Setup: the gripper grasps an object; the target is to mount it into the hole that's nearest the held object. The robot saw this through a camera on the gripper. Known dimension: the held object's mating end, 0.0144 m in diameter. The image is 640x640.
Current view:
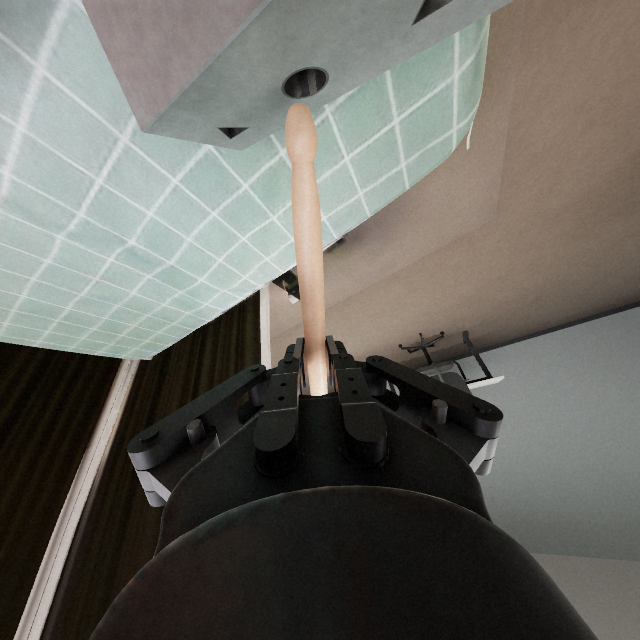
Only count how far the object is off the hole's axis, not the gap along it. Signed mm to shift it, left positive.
-3.9 mm

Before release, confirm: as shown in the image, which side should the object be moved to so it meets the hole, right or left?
Right

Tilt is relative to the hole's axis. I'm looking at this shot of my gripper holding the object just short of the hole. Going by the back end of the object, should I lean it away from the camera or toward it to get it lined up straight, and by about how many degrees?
Toward the camera, 6°

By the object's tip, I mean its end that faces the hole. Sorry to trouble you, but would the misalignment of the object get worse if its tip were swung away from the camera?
No

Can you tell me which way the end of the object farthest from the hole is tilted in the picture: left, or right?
Left

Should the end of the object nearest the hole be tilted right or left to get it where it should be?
left

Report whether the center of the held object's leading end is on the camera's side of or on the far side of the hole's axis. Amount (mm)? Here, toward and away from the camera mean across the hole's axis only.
Camera's side, 2.9 mm

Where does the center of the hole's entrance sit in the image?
(305, 84)

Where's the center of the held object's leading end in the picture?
(298, 105)

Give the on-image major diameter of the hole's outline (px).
44 px

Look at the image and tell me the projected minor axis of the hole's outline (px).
26 px

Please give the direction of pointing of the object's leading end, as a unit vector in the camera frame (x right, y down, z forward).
[-0.04, -0.84, -0.55]

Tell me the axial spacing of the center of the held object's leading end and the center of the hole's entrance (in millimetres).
6.4 mm

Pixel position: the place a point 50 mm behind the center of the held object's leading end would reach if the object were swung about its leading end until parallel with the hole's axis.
(321, 235)

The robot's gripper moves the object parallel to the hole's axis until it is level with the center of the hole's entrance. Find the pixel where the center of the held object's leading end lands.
(294, 82)
